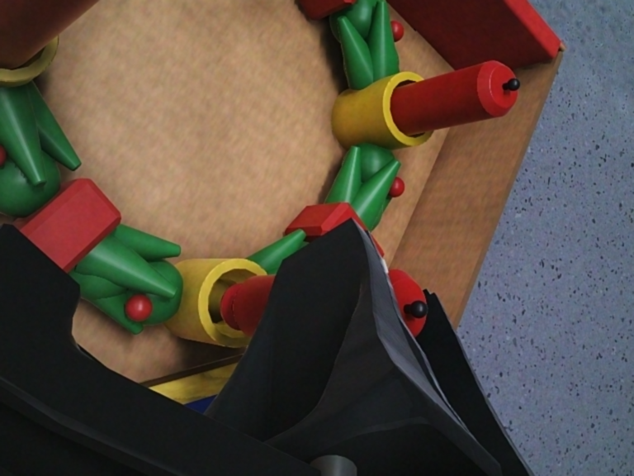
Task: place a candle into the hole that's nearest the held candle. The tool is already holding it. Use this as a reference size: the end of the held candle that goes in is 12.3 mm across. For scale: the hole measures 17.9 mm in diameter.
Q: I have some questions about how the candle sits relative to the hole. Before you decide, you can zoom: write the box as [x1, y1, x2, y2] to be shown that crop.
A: [140, 230, 270, 360]
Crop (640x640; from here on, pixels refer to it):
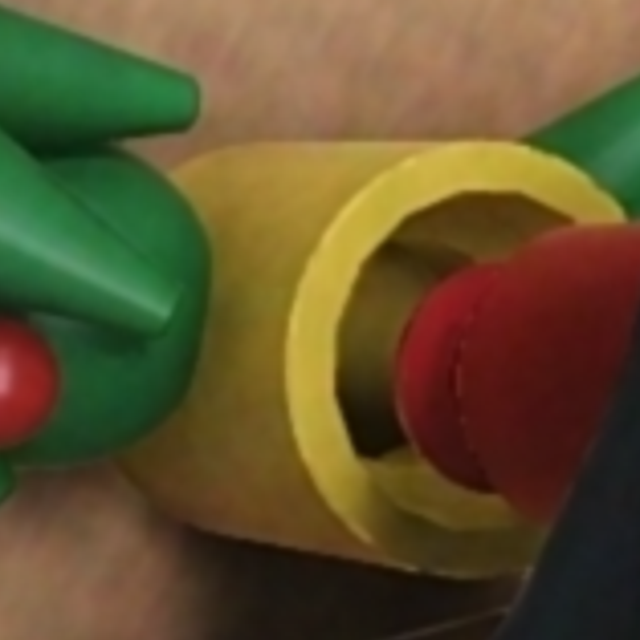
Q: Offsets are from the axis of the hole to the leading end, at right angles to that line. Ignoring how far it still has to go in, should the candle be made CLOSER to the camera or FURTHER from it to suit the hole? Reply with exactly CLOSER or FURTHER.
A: FURTHER
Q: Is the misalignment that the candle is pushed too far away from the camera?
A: No
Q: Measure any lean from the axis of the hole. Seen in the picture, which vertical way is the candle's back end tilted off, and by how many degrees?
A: Up, 2.6°
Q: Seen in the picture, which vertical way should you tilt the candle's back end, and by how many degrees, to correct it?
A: Down, 2.6°
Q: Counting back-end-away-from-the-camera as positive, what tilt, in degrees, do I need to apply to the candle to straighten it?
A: -3.4 degrees
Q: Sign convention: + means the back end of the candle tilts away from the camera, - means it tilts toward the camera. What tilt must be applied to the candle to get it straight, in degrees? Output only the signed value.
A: -3.4
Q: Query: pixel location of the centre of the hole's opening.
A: [486, 359]
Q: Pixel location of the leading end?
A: [480, 377]
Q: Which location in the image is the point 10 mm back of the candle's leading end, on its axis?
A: [588, 379]
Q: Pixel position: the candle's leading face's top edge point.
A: [489, 264]
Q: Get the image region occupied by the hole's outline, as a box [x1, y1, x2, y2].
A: [335, 192, 631, 528]
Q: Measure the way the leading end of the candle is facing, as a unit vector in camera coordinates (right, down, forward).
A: [-0.63, 0.06, 0.77]
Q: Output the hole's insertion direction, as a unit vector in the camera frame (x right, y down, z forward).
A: [-0.58, 0.03, 0.81]
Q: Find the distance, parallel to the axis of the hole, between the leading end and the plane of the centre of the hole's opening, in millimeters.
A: 4.3 mm
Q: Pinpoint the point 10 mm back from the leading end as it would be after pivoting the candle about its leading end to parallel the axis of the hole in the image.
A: [577, 387]
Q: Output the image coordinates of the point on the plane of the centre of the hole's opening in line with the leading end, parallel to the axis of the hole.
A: [441, 373]
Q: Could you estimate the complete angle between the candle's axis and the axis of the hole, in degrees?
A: 4.3
